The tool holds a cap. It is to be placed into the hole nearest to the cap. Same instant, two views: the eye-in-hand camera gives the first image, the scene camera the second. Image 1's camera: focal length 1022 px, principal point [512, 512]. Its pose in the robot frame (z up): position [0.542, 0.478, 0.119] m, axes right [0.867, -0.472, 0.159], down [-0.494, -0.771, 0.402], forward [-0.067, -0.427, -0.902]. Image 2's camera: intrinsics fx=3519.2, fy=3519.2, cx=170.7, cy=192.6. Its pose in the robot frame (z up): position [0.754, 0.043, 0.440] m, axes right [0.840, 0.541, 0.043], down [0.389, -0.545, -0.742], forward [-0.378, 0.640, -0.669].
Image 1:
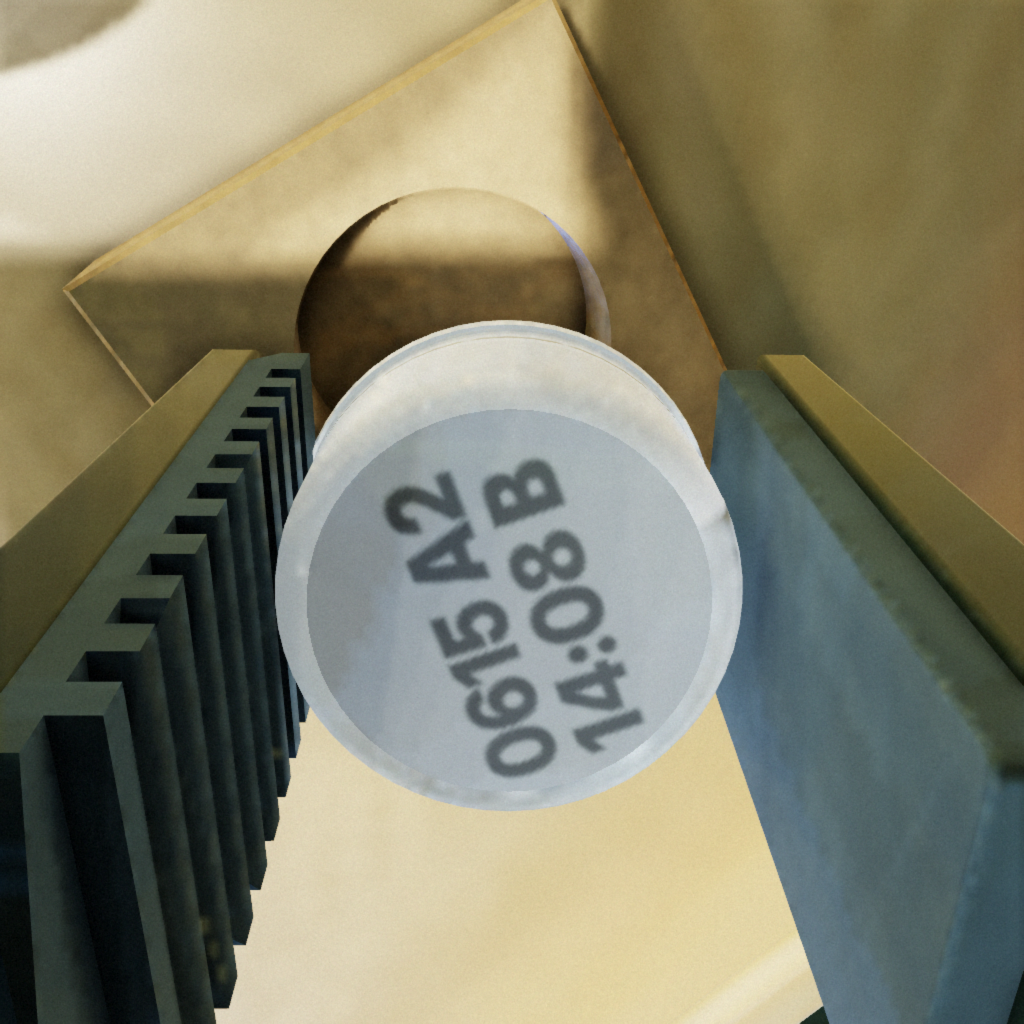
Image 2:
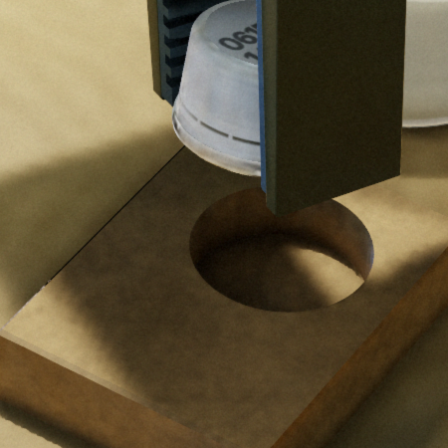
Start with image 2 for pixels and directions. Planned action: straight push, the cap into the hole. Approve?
Not yet. Swing the cap's tail end 3° left and 12° towards the camera, pivoting on its leading end. Shift the cap 4.7 mm right and 3.8 mm away from the camera. Then slide it straight in.
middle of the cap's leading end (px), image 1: [506, 523]
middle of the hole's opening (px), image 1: [456, 353]
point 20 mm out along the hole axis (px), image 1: [482, 414]
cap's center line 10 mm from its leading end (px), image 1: [507, 561]
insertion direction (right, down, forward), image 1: [-0.16, -0.40, 0.90]
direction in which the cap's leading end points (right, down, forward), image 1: [-0.02, -0.26, 0.97]
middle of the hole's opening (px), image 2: [281, 247]
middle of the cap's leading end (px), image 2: [264, 134]
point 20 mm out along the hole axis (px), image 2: [289, 163]
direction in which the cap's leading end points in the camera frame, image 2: [-0.11, 0.86, 0.50]
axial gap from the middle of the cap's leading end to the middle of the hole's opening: 29.5 mm
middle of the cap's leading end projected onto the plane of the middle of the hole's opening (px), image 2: [253, 260]
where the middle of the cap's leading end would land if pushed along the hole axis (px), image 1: [463, 408]

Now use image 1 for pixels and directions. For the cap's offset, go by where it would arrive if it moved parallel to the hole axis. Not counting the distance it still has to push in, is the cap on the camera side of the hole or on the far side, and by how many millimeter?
On the far side, 5.9 mm.

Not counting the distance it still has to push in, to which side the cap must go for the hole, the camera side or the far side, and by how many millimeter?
To the camera side, 5.9 mm.
